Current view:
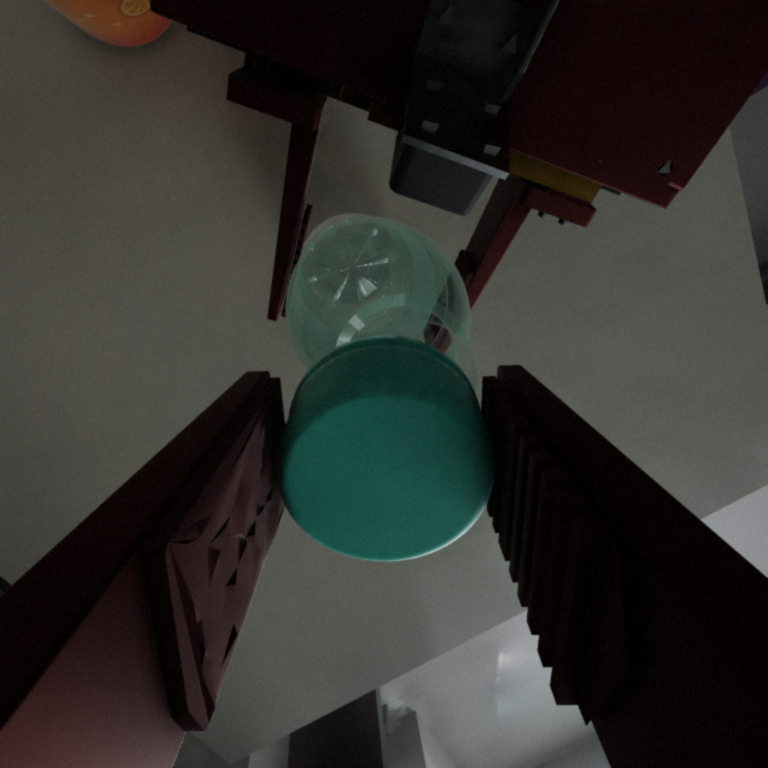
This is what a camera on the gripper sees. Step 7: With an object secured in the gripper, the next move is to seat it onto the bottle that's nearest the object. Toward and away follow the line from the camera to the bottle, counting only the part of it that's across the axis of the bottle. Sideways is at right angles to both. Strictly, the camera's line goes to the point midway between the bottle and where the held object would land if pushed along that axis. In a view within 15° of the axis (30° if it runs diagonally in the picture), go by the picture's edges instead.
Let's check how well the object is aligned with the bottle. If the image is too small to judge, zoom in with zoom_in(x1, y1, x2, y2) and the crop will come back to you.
zoom_in(170, 190, 520, 540)
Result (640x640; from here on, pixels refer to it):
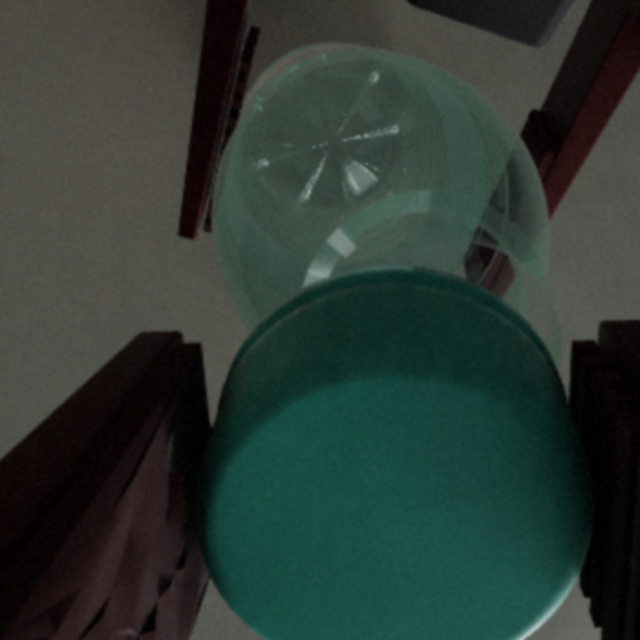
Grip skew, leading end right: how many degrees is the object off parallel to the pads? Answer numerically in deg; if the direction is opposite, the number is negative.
0
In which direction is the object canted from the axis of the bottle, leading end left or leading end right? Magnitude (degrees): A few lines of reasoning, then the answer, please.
Leading end at (393, 427)
10 mm back along its center line: (394, 486)
If it were straight, that would be at (408, 478)
The difference has a component of 16.2 px left
At about 11.59 px/mm, that's 16.2 / 11.59 = 1.4 mm
Its tail end leans asin(1.4 / 10) = 8° that way, so its leading end points right
Answer: right, 8°
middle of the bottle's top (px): (425, 317)
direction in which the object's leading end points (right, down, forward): [-0.01, -0.43, 0.90]
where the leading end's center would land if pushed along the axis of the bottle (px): (361, 321)
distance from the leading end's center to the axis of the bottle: 8.6 mm
